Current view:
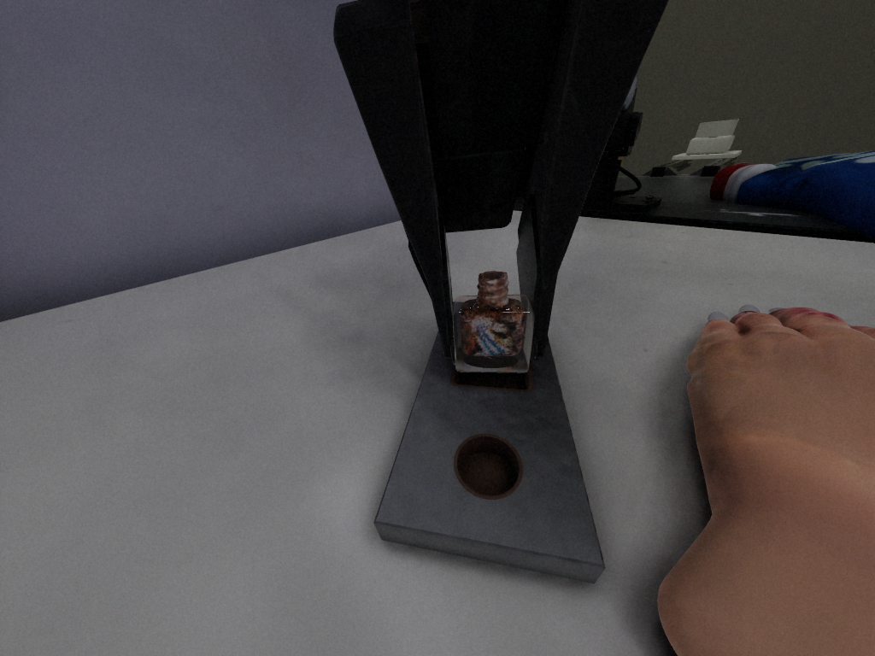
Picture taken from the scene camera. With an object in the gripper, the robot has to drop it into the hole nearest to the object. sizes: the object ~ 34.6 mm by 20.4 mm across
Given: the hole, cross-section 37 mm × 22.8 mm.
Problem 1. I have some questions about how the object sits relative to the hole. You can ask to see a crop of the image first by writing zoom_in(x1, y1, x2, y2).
zoom_in(400, 250, 600, 450)
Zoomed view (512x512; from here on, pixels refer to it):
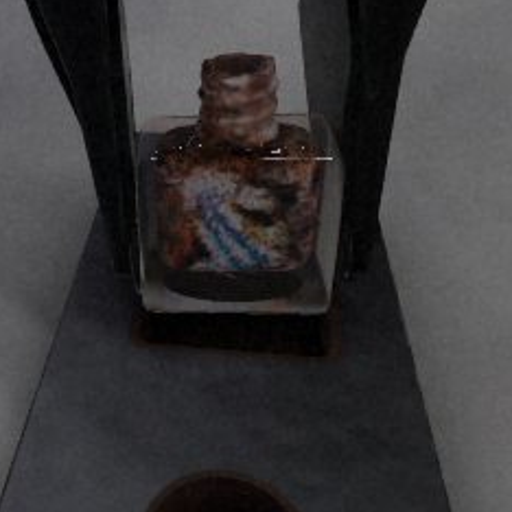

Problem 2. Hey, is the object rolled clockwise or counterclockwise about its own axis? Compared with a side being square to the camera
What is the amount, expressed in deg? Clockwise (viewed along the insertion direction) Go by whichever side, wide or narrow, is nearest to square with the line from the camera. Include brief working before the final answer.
Across its leading end, its midline runs from (144, 283) to (322, 284)
Square to the camera, that would run from (145, 279) to (322, 288)
So it's rolled about 4° counterclockwise
Final answer: counterclockwise, 4°

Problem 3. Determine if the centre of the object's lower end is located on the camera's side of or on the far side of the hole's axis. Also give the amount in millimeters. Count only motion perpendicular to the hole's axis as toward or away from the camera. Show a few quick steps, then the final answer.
Leading end at (231, 284), hole at (234, 310)
Gap along the axis ≈ 8.3 mm
Pushed straight in, it lands at (230, 315)
Its miss has a component of 5.5 px towards the camera
Scale that way ≈ 3.34 px/mm
Offset = 5.5 / 3.34 = 1.6 mm
Final answer: camera's side, 1.6 mm

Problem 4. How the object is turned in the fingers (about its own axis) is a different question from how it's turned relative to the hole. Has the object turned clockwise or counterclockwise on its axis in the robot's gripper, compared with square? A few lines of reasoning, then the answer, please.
Across its leading end, its midline runs from (144, 283) to (322, 284)
Square in the fingers, that would run from (144, 285) to (321, 282)
So it's rolled about 2° clockwise
Final answer: clockwise

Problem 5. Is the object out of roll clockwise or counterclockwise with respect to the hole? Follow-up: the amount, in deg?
counterclockwise, 5°

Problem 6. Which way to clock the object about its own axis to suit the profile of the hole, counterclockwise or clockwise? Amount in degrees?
clockwise, 5°

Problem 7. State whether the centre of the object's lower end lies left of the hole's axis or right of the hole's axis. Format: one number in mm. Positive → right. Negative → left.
-0.6

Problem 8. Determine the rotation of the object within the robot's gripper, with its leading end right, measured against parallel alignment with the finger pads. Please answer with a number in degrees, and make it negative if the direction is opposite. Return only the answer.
-1

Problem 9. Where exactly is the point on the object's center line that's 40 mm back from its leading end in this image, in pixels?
(237, 94)

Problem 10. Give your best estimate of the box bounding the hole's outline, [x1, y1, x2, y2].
[136, 269, 333, 358]

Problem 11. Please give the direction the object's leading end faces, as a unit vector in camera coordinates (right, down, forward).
[0.08, 0.85, 0.52]

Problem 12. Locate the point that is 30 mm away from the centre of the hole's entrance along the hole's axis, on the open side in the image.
(238, 186)

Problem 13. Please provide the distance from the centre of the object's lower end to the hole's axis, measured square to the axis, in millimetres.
1.8 mm
